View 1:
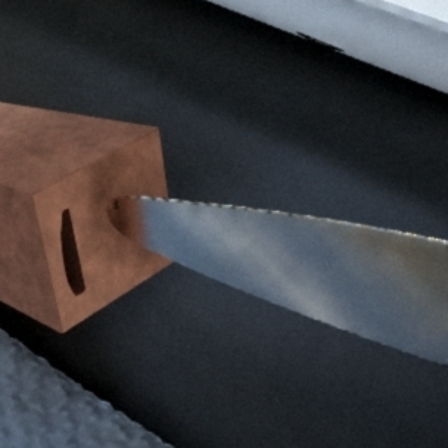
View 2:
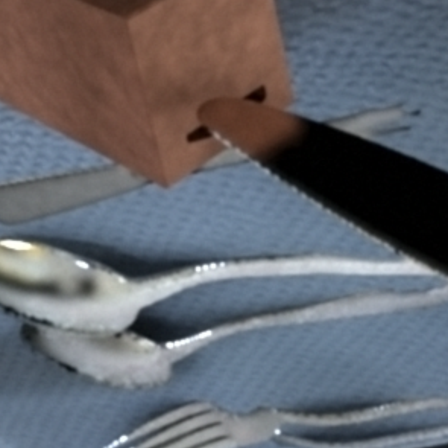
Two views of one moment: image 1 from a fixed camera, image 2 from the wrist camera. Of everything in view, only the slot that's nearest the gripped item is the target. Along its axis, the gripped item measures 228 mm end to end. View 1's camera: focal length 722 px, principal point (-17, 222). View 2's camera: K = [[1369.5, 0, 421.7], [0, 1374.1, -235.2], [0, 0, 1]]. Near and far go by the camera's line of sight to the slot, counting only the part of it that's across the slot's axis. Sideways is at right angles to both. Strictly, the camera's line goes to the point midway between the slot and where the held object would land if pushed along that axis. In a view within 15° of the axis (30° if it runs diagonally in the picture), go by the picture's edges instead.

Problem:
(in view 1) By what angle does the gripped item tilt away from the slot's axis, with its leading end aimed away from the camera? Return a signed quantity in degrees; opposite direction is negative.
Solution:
1.2
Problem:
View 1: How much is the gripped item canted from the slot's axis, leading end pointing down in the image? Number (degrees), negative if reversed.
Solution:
0.0
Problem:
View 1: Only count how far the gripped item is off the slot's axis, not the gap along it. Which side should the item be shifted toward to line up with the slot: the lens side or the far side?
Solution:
the lens side
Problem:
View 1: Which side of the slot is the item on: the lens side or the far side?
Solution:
the far side
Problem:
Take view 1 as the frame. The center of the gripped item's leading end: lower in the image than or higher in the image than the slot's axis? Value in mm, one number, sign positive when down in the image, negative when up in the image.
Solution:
-10.0
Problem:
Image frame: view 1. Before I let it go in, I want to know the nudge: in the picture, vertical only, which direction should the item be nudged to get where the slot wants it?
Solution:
Down
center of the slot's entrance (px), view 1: (70, 254)
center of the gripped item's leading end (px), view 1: (107, 211)
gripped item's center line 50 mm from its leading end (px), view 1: (366, 290)
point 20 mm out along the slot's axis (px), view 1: (147, 285)
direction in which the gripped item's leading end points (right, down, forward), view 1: [-0.55, -0.22, 0.81]
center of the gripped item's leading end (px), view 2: (204, 104)
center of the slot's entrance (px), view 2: (228, 118)
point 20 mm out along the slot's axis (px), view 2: (302, 151)
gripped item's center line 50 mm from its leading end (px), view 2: (411, 204)
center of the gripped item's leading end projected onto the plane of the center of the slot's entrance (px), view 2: (191, 98)
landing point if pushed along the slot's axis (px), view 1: (94, 207)
